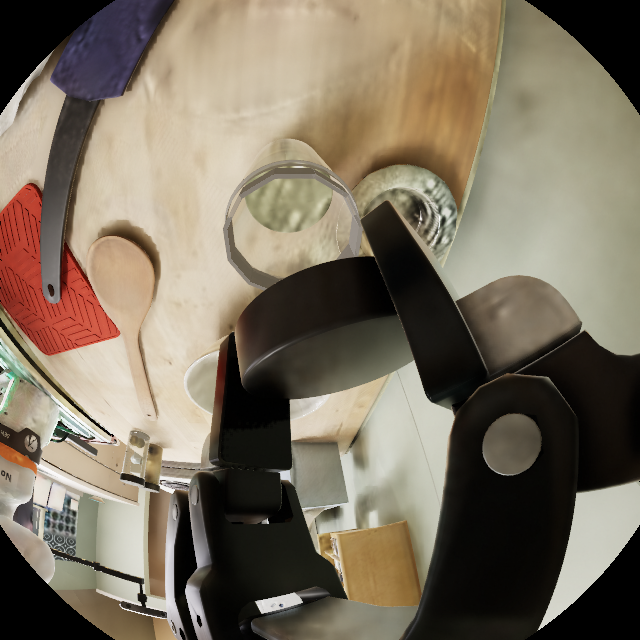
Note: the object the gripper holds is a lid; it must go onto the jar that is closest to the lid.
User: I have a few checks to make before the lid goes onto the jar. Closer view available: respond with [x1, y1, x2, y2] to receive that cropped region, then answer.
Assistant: [140, 110, 460, 430]
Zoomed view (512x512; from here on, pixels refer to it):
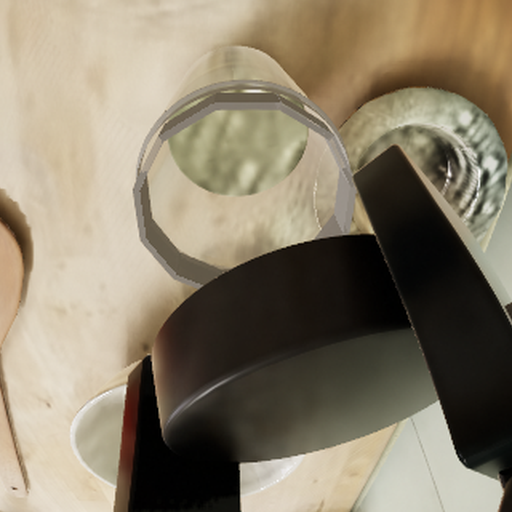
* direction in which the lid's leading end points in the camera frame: [-0.25, -0.85, 0.46]
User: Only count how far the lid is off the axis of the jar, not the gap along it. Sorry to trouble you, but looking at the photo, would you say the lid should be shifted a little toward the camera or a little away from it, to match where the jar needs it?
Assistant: toward
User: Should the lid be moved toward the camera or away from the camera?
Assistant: toward the camera
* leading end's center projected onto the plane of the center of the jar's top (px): (287, 254)
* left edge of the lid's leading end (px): (162, 382)
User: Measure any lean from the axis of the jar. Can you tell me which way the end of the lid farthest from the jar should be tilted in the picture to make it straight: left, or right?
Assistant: Left
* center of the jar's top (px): (245, 210)
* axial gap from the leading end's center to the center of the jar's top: 26 mm
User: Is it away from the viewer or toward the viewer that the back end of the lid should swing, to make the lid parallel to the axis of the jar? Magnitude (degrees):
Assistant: toward, 18°
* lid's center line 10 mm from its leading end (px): (328, 398)
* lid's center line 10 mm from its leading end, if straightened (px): (322, 390)
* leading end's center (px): (310, 342)
